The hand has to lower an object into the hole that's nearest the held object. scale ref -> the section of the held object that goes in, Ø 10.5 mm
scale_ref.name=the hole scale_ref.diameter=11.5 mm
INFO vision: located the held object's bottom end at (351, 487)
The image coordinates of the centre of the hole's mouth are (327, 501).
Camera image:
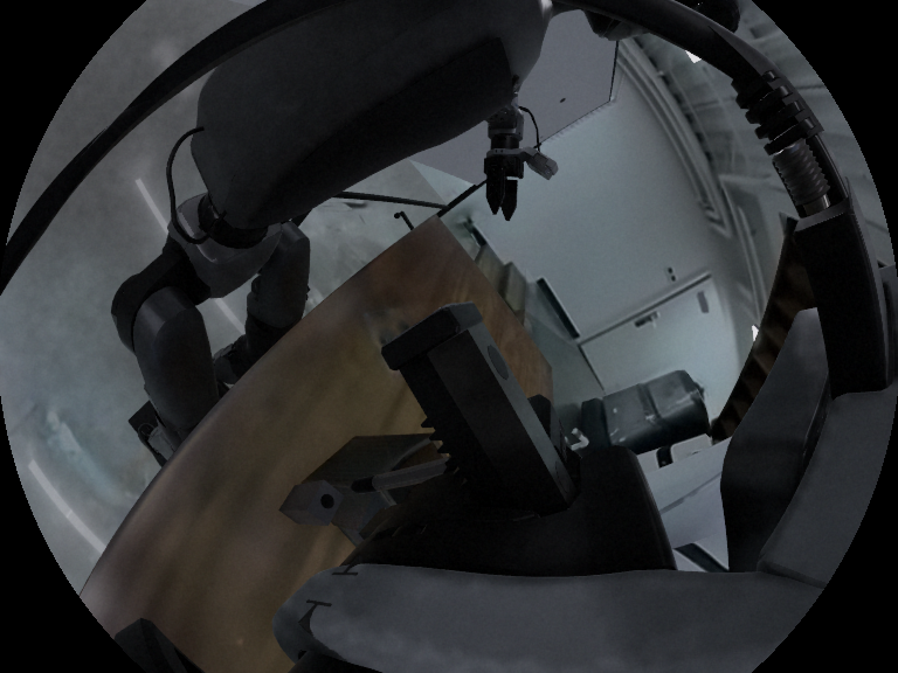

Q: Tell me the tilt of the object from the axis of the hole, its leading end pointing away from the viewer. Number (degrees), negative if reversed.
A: +1
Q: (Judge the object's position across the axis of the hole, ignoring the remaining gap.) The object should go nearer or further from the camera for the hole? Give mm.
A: Nearer, 2 mm.
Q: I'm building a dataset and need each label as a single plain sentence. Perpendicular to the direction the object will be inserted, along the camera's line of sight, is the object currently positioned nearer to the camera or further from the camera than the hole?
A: It is positioned further from the camera.
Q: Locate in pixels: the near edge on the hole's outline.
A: (320, 502)
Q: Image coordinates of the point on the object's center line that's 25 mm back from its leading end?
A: (372, 483)
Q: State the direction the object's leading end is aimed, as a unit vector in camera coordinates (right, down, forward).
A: [-0.74, 0.44, 0.51]
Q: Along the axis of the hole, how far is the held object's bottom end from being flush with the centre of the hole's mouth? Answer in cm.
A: 3.4 cm
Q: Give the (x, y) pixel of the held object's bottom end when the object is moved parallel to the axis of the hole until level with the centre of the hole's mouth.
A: (327, 491)
